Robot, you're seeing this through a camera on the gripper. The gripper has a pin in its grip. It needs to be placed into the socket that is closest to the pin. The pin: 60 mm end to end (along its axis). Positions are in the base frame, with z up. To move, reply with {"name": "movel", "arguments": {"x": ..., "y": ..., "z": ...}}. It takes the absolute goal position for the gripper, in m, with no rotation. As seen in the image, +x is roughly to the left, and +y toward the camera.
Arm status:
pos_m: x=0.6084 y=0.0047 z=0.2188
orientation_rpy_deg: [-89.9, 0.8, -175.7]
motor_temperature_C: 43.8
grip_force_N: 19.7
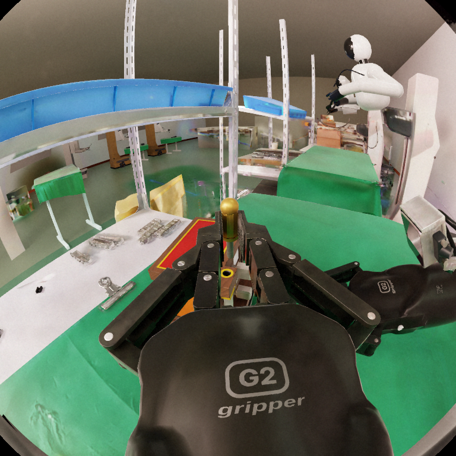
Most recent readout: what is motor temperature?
43.8 C
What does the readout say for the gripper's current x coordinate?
0.6084
